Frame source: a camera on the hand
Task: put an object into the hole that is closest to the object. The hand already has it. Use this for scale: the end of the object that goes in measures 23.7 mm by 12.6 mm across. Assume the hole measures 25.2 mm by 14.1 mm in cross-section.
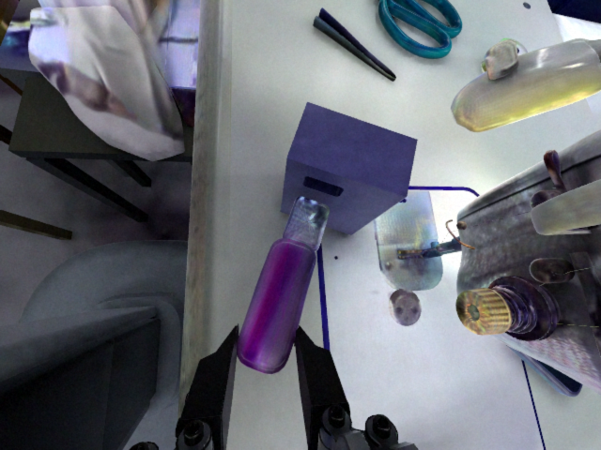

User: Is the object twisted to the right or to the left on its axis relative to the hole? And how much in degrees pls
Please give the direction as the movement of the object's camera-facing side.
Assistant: Right, 1°
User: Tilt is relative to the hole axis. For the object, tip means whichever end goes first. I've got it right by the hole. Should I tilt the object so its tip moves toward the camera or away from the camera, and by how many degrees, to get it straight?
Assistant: Tip toward the camera, 4°
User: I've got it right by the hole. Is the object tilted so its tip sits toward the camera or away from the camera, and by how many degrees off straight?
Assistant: Tip away from the camera, 4°
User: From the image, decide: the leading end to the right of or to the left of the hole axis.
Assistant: Left
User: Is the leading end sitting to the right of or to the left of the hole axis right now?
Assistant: Left
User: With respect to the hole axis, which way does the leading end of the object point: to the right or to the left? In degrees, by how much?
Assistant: Right, 1°
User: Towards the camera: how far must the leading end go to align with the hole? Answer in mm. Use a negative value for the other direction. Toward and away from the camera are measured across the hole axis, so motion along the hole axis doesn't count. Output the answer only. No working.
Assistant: 11
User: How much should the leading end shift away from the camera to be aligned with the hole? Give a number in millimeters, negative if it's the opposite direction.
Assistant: -11
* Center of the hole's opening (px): [322, 186]
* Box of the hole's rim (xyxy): [301, 175, 344, 197]
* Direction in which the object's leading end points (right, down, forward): [0.29, -0.89, 0.35]
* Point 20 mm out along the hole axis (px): [313, 215]
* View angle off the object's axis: 64°
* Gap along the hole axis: 8 mm
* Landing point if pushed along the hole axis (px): [316, 192]
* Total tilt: 4°
